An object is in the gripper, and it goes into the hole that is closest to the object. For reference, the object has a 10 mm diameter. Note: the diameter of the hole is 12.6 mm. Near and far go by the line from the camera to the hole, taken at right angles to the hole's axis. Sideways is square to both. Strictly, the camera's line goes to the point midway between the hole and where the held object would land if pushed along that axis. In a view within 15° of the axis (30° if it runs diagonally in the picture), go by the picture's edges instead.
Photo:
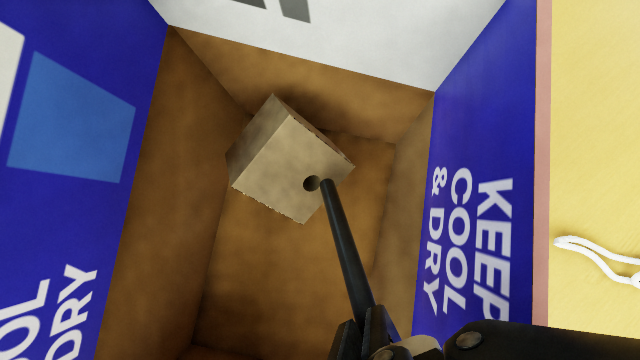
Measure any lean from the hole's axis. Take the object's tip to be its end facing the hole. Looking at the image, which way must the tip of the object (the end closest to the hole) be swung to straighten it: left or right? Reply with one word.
left
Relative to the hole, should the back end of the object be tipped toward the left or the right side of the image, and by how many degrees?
Toward the right side, 11 degrees
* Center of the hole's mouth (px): [312, 183]
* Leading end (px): [326, 182]
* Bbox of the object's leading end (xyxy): [319, 176, 333, 188]
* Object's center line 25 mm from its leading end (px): [333, 207]
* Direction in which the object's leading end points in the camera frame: [-0.16, -0.57, 0.81]
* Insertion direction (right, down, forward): [-0.34, -0.49, 0.81]
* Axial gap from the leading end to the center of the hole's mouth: 7.8 mm
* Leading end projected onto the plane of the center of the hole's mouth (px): [322, 177]
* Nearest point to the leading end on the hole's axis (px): [315, 189]
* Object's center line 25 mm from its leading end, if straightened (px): [341, 204]
